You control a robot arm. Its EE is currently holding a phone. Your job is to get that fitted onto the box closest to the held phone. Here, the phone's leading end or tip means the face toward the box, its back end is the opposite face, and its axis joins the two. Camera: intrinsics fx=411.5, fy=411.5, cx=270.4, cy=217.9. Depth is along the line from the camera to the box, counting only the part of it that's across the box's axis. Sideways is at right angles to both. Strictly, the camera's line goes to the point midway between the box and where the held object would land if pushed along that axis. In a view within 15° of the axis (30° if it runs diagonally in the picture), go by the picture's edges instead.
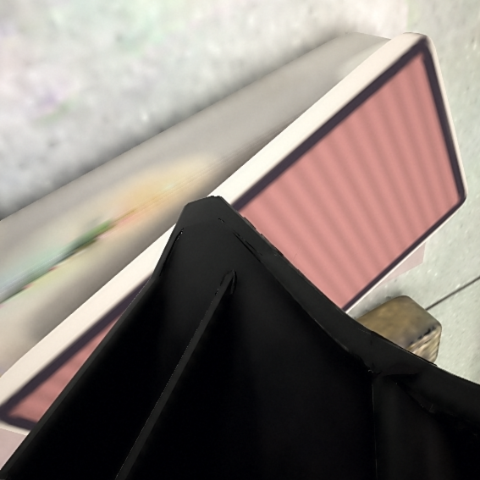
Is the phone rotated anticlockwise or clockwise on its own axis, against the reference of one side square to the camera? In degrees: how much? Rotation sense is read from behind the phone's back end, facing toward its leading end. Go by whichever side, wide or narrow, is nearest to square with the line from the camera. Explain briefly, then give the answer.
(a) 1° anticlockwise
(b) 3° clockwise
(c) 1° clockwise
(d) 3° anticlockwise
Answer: Across its leading end, its midline runs from (86, 434) to (438, 120)
Square to the camera, that would run from (77, 431) to (440, 129)
So it's rolled about 3° anticlockwise
Answer: d

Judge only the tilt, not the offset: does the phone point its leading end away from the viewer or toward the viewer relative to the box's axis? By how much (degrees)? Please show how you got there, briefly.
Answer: If it were straight, the phone would be seen about 48° from end-on
It's seen about 47° from end-on
Its back end leans 48 - 47 = 1° toward the viewer, so its leading end points away from the viewer
Answer: away, 1°

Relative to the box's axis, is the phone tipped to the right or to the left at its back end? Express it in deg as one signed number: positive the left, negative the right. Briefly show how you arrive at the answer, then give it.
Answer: Leading end at (268, 272)
10 mm back along its center line: (281, 289)
If it were straight, that would be at (282, 289)
The difference has a component of 0.2 px to the left
At about 2.93 px/mm, that's 0.2 / 2.93 = 0.1 mm
Its back end leans asin(0.1 / 10) = 1° that way, so its leading end points to the right
Answer: 1

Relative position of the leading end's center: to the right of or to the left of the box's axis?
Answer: left

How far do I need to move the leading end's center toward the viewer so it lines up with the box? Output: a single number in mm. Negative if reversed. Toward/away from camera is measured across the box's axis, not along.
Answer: -3.5

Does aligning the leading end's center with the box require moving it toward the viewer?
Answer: no

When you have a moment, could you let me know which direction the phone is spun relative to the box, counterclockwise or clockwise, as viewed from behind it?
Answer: Counterclockwise

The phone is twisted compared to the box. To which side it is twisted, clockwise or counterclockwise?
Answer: Counterclockwise

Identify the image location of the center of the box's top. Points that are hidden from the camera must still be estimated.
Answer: (255, 254)

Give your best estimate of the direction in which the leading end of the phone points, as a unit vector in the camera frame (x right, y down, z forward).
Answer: [-0.47, -0.47, 0.75]

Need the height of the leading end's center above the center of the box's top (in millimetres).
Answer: 15.1 mm

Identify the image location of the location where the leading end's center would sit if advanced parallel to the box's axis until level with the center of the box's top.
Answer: (249, 250)

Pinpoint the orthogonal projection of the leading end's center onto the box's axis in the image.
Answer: (273, 276)
